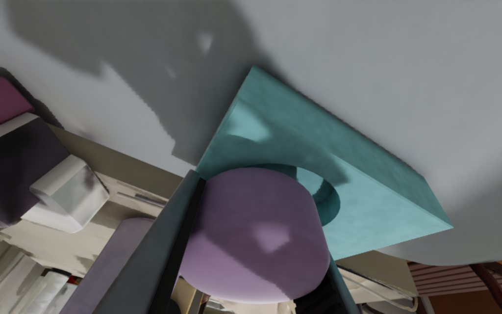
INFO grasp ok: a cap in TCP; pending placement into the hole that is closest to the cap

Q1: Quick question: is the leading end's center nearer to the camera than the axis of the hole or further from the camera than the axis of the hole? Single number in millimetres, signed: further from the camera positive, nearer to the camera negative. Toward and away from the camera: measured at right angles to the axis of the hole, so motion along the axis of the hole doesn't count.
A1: -0.3
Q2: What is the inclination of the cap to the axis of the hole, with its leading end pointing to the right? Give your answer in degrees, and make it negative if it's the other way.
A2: -7
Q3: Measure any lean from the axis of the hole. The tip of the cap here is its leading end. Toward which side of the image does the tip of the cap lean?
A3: Left
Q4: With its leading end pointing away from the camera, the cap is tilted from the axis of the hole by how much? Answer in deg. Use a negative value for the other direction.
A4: 10
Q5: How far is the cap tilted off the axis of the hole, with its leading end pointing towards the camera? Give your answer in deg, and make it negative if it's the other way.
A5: -10
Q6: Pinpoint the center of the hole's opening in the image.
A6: (276, 204)
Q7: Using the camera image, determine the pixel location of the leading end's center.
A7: (253, 213)
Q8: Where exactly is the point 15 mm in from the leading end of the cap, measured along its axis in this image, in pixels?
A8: (251, 244)
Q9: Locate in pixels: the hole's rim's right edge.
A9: (337, 215)
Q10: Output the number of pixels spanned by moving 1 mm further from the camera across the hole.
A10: 1.2
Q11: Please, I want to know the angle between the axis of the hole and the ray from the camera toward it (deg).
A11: 57
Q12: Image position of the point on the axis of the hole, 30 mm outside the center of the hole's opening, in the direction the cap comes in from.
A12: (269, 274)
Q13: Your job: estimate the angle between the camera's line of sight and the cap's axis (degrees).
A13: 51
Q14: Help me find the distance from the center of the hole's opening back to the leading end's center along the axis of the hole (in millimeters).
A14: 6.8
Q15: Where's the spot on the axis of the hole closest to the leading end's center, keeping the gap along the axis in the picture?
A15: (275, 217)
